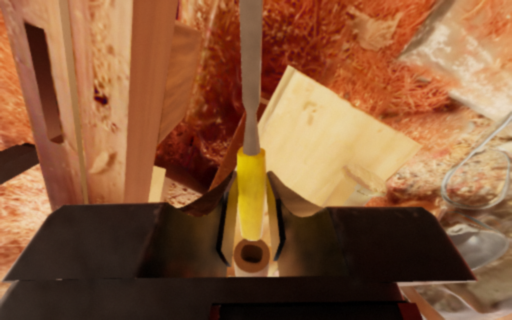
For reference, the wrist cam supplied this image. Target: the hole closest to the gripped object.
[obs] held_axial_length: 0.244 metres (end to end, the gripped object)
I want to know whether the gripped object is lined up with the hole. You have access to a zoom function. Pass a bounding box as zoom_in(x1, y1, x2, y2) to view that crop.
zoom_in(180, 150, 300, 270)
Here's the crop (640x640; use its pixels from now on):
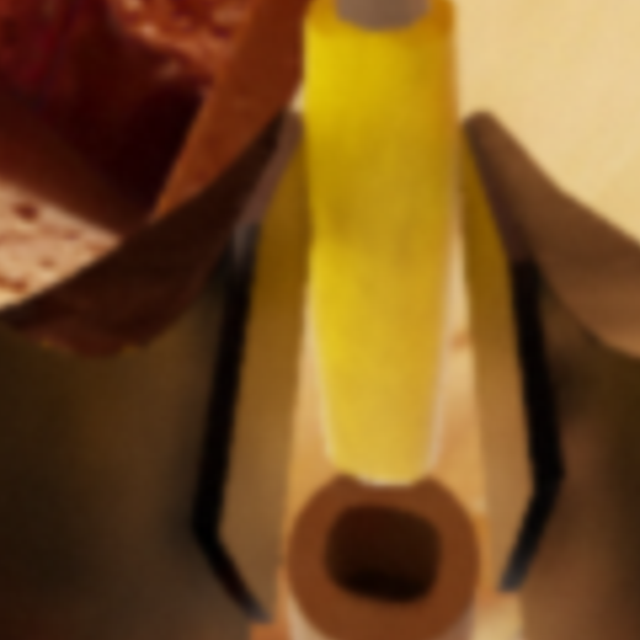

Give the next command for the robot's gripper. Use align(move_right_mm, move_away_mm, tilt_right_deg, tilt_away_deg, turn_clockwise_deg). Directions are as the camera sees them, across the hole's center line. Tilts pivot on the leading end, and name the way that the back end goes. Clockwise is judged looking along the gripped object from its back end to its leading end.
align(0.2, -2.4, 0, 4, 0)

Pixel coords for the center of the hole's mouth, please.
[383, 551]

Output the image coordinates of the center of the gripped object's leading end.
[382, 453]

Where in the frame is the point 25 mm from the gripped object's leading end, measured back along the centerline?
[382, 383]

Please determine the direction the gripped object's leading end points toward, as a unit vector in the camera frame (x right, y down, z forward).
[-0.01, 0.80, 0.61]

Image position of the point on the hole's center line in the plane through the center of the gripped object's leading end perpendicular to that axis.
[383, 464]

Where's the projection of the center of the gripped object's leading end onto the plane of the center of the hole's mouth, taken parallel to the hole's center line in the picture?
[382, 540]
